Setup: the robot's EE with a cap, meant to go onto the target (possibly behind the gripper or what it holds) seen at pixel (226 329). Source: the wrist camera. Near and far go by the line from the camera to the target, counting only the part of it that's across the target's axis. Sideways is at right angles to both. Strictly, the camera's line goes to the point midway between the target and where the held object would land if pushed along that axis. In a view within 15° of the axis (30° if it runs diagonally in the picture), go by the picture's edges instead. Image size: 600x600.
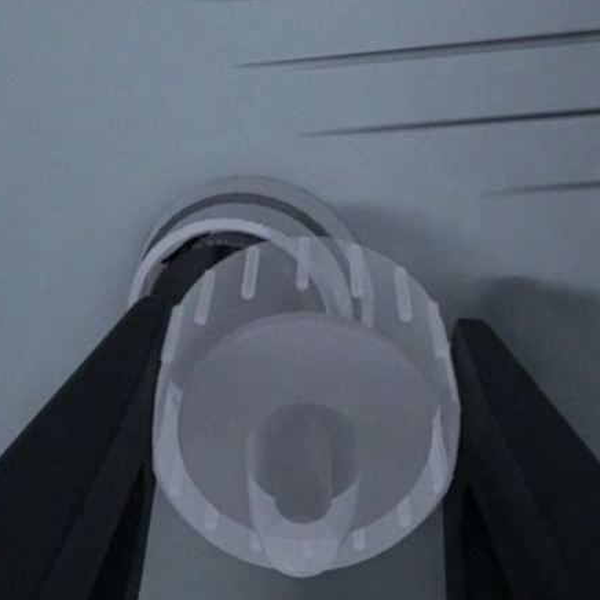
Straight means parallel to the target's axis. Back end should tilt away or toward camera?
toward
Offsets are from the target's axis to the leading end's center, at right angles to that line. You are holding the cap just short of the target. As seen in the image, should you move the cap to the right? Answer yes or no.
No
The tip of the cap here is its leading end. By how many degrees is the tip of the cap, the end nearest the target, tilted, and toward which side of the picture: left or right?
15° to the left
